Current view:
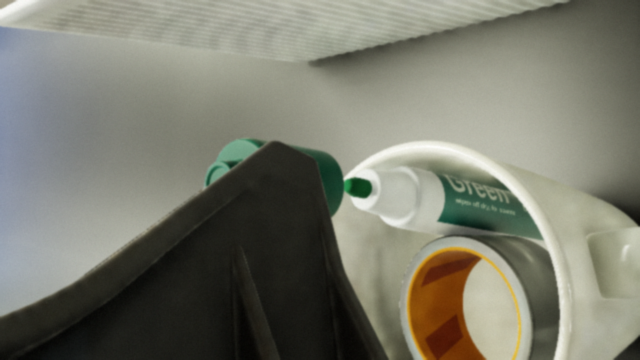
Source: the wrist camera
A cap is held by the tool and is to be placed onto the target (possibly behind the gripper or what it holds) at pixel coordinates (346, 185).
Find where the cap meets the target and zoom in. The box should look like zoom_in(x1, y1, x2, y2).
zoom_in(280, 120, 430, 270)
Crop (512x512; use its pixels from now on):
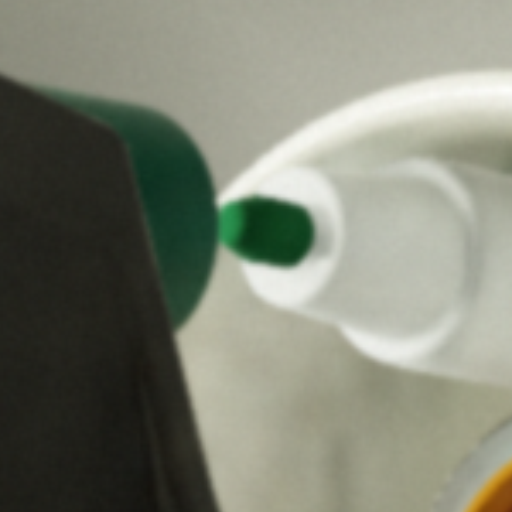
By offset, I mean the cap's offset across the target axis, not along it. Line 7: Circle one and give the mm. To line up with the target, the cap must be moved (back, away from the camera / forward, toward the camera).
Back, away from the camera, 6.3 mm
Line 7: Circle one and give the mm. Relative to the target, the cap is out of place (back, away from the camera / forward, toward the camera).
Forward, toward the camera, 6.3 mm
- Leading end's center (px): (127, 229)
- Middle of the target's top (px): (227, 224)
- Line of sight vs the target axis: 40 degrees
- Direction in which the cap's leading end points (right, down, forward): [0.66, 0.04, 0.75]
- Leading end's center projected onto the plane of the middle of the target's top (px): (292, 239)
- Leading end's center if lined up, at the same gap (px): (62, 213)
